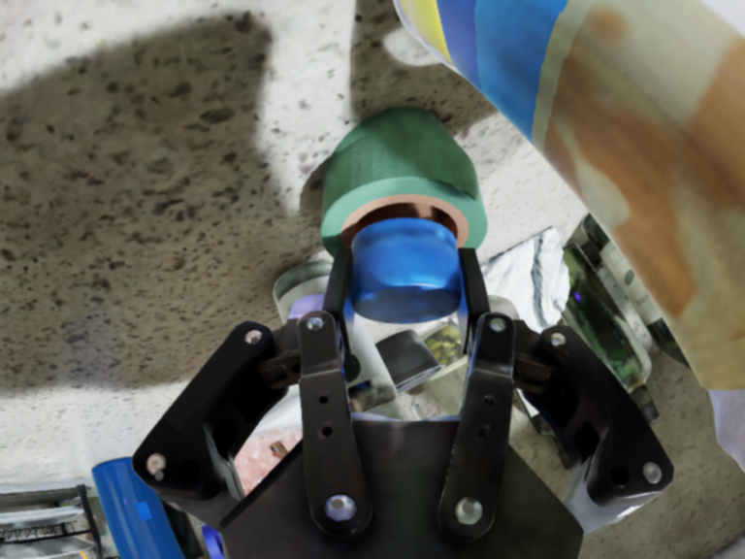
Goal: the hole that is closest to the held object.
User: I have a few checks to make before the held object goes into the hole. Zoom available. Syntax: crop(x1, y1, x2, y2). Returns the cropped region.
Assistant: crop(310, 130, 520, 340)
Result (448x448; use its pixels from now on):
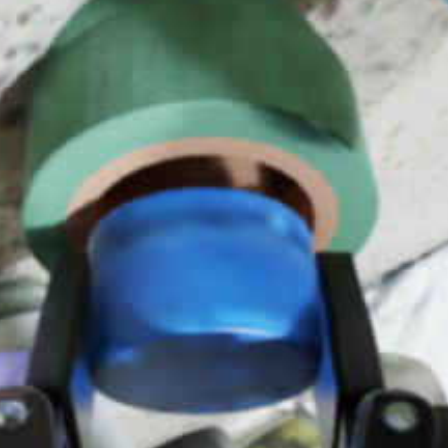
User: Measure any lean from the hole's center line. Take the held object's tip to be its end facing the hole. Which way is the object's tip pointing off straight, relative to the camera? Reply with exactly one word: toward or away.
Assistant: toward
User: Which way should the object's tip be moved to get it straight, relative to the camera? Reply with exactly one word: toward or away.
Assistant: away
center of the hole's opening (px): [201, 230]
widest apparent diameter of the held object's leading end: 222 px
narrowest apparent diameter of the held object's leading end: 110 px
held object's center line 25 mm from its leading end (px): [204, 371]
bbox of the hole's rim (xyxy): [87, 155, 315, 290]
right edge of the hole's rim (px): [315, 223]
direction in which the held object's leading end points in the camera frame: [0.00, -0.91, 0.41]
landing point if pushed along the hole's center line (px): [198, 231]
